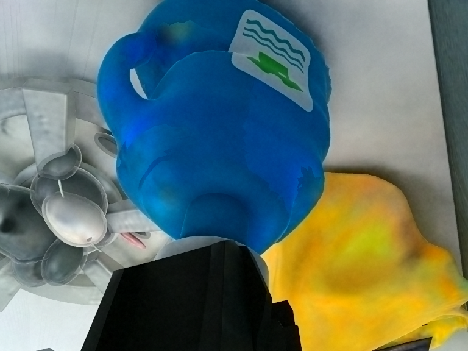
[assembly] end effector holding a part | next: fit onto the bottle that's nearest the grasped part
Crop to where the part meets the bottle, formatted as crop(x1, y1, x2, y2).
crop(110, 180, 280, 350)
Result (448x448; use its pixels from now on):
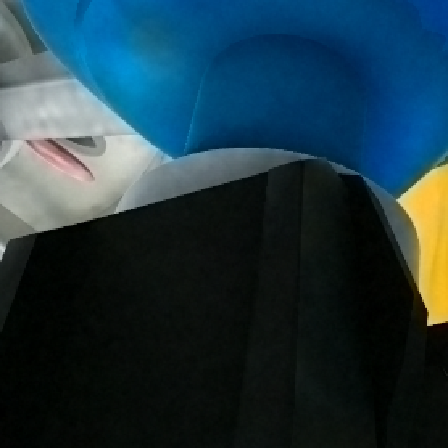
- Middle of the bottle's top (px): (268, 192)
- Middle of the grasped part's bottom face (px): (266, 237)
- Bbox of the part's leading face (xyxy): [114, 143, 419, 317]
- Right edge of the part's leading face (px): (418, 256)
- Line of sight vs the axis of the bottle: 44°
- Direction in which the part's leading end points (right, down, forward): [0.07, -0.72, 0.69]
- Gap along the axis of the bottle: 5.2 mm
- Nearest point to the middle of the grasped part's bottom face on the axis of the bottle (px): (261, 236)
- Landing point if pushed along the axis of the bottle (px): (273, 193)

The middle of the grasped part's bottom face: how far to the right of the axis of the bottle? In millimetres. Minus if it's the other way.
0.4

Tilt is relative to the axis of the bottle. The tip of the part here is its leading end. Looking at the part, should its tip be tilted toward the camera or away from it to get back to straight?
away

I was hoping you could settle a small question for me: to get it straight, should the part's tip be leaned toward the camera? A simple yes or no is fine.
No
